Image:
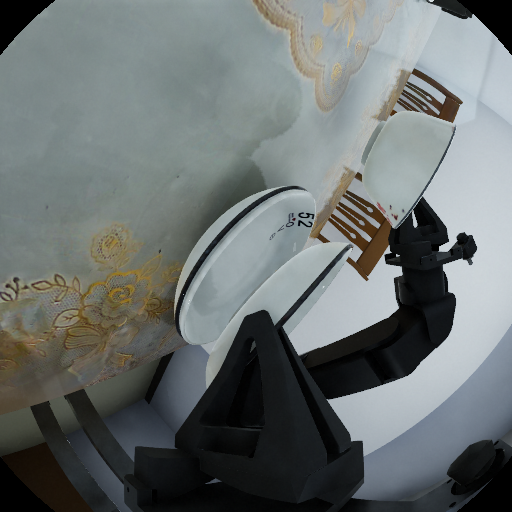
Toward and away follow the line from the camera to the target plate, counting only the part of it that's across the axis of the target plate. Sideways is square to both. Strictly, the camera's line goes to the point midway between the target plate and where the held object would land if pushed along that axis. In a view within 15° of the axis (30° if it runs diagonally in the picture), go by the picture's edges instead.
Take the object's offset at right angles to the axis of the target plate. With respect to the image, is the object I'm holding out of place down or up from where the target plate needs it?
down
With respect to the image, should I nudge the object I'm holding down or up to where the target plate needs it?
up
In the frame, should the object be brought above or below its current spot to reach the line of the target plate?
Above
